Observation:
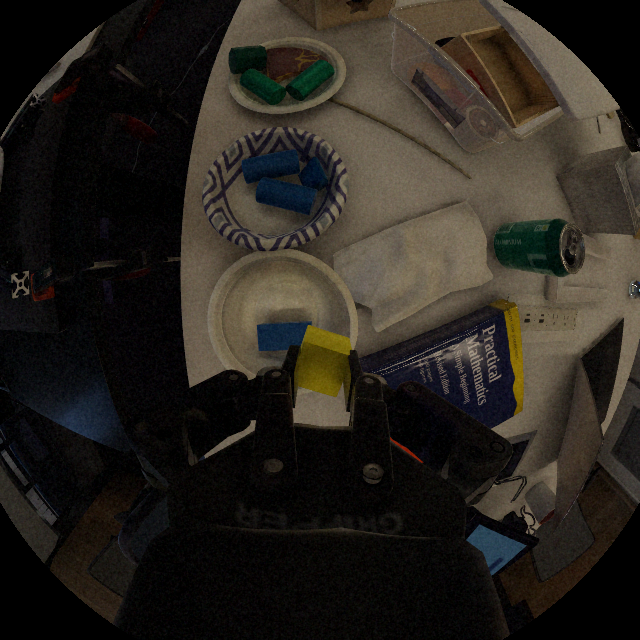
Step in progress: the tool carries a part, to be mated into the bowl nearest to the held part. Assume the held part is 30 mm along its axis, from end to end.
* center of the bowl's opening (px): (279,328)
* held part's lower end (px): (322,350)
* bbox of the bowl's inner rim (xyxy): [214, 257, 350, 389]
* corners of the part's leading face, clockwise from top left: (308,324), (349,337), (334,374), (295,362)
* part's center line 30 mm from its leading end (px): (321,370)
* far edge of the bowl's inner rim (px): (263,387)
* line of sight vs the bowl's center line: 19.3°
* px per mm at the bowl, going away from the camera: 1.0
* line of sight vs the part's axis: 23.8°
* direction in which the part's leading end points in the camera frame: [0.02, -0.29, 0.96]
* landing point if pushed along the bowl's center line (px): (322,322)
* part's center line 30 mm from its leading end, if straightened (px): (321,369)
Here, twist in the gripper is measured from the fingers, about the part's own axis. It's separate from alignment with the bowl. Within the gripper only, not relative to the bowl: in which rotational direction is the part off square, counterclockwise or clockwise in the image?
Clockwise
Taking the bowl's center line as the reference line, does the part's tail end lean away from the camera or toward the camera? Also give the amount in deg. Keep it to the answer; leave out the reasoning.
away, 2.3°
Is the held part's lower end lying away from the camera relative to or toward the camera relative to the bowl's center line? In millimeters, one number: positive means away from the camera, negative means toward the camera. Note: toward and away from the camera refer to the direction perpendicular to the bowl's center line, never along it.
-18.8
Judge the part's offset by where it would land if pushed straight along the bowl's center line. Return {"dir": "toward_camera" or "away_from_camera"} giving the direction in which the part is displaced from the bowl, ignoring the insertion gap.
{"dir": "toward_camera"}
